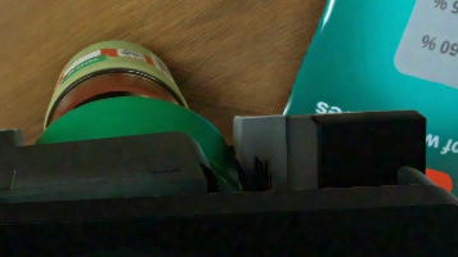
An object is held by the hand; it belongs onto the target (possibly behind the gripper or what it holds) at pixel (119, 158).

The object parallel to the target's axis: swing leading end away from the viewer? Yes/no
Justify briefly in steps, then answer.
Leading end at (129, 178)
10 mm back along its center line: (130, 202)
If it were straight, that would be at (131, 193)
The difference has a component of 10.2 px away from the viewer
At about 3.03 px/mm, that's 10.2 / 3.03 = 3.4 mm
Its tail end leans asin(3.4 / 10) = 20° that way, so its leading end points toward the viewer
=> Yes

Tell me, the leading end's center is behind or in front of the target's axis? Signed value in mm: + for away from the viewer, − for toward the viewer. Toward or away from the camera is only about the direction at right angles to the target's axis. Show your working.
Leading end at (129, 178), target at (119, 158)
Gap along the axis ≈ 39.8 mm
Pushed straight on, it lands at (124, 132)
Its miss has a component of 25.2 px toward the viewer
Scale that way ≈ 2.38 px/mm
Offset = 25.2 / 2.38 = 10.6 mm
=> -10.6

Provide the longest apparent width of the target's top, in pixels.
149 px

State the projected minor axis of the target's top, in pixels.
138 px

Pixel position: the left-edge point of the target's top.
(45, 163)

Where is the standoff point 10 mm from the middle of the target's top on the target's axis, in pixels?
(120, 169)

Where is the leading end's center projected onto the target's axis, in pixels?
(123, 208)
